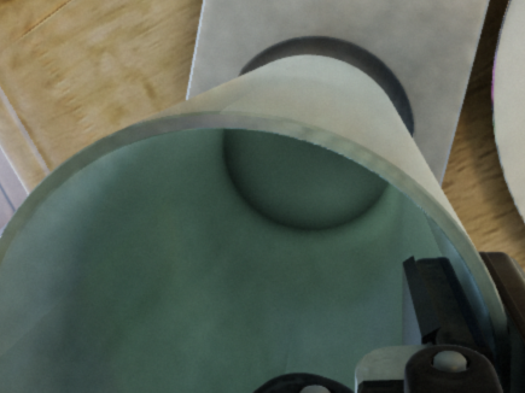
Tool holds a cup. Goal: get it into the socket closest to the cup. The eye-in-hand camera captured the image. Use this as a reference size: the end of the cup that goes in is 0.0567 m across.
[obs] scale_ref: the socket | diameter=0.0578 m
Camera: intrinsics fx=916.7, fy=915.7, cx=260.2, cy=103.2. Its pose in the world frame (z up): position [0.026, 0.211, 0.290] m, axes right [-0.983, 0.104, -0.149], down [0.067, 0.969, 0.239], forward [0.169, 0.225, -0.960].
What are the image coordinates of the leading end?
x=309, y=145
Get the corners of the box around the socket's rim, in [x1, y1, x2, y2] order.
[220, 35, 414, 222]
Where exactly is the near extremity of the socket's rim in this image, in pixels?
x=347, y=40
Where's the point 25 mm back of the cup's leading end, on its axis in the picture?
x=300, y=172
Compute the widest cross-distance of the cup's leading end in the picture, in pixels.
187 px
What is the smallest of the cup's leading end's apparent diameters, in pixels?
177 px
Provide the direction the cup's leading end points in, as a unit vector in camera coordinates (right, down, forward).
[0.15, -0.25, 0.96]
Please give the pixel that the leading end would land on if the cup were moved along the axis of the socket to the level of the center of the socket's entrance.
x=311, y=139
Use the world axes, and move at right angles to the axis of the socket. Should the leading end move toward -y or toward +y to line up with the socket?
-y
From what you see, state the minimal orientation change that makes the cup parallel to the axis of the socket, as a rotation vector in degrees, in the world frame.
[0, 0, 0]
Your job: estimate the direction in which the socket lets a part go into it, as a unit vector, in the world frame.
[0.00, 0.00, -1.00]
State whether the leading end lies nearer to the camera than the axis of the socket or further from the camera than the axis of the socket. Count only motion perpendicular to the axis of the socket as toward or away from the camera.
Further
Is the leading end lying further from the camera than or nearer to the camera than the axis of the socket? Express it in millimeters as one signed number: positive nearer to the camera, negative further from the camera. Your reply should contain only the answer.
-2.7
